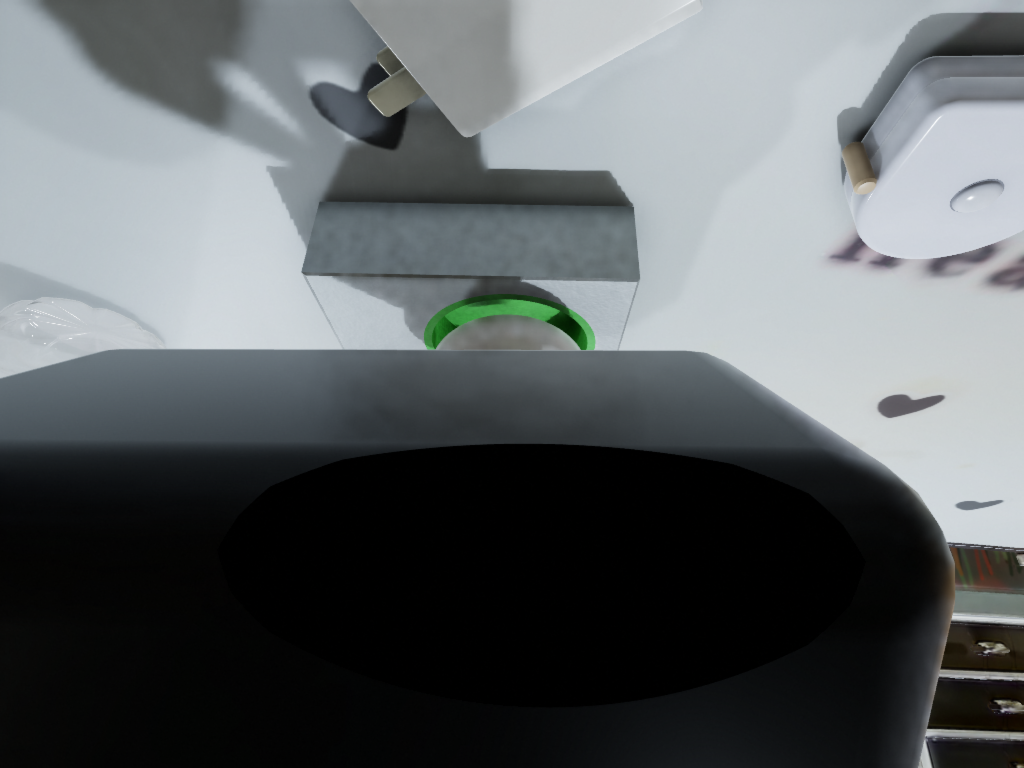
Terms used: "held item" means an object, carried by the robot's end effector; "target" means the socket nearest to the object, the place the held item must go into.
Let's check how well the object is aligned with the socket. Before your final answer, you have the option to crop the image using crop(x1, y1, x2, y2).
crop(410, 200, 710, 500)
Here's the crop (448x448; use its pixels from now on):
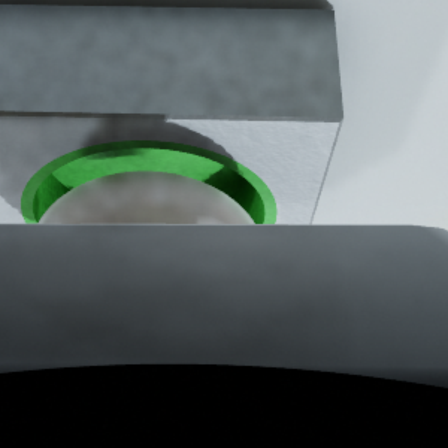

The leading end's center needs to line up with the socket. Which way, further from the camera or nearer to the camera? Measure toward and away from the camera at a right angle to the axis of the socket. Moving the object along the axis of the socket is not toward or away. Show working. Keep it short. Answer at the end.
Leading end at (147, 264), socket at (148, 217)
Gap along the axis ≈ 13.6 mm
Pushed straight in, it lands at (149, 209)
Its miss has a component of 7.5 px nearer to the camera
Scale that way ≈ 2.37 px/mm
Offset = 7.5 / 2.37 = 3.2 mm
Final answer: Further

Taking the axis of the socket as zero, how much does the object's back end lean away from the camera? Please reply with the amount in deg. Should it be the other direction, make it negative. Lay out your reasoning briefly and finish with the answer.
If it were straight, the object would be seen about 62° from end-on
It's seen about 43° from end-on
Its back end leans 62 - 43 = 19° nearer to the camera, so its leading end points further from the camera
Final answer: -19

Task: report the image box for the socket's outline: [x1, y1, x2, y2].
[33, 148, 264, 271]

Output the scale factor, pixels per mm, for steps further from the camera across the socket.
2.3

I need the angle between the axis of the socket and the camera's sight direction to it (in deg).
59

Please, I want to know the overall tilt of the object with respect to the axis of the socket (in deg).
19
